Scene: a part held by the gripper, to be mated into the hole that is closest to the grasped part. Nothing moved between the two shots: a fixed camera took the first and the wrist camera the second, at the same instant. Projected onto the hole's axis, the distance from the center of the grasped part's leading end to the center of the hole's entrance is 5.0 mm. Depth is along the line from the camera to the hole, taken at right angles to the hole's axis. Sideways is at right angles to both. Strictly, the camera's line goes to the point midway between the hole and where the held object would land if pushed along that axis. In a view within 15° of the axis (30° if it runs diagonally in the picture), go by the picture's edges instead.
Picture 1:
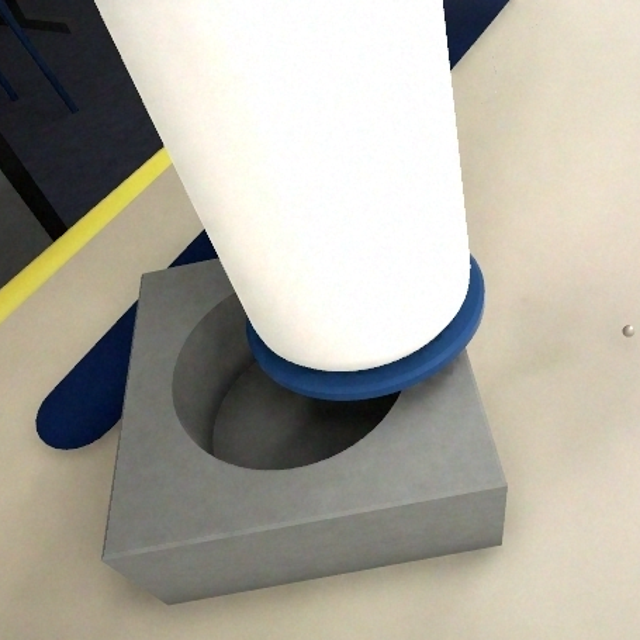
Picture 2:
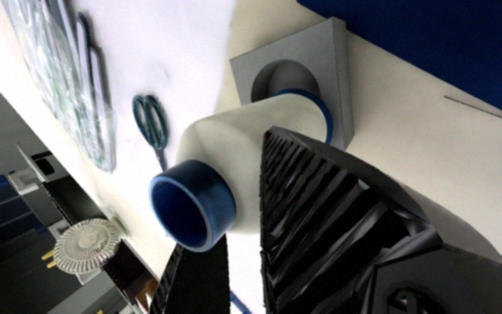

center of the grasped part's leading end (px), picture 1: (364, 306)
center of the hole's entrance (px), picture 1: (289, 358)
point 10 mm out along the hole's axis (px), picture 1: (278, 333)
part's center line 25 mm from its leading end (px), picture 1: (340, 222)
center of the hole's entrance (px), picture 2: (282, 101)
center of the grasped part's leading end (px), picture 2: (293, 128)
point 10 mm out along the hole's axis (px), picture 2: (276, 104)
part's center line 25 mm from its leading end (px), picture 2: (280, 137)
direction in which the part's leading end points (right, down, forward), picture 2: [0.49, -0.37, 0.79]
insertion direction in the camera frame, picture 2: [0.57, -0.41, 0.71]
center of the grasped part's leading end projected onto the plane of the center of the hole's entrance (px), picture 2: (295, 126)
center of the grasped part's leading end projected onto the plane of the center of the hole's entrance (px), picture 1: (367, 319)
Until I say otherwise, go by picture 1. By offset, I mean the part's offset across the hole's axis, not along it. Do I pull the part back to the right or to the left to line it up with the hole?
left
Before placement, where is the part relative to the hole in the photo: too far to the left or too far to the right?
It's too far to the right.
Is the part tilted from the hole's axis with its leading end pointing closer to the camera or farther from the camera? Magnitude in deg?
6.1° closer
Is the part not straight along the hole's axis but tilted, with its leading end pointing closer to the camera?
yes
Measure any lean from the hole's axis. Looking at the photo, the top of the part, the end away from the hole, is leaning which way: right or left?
left
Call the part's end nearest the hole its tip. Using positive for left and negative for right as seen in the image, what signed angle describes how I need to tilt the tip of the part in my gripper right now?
1.7°
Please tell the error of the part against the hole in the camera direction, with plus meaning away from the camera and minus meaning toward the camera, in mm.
+4.6 mm
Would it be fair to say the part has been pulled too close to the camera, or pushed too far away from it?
pushed
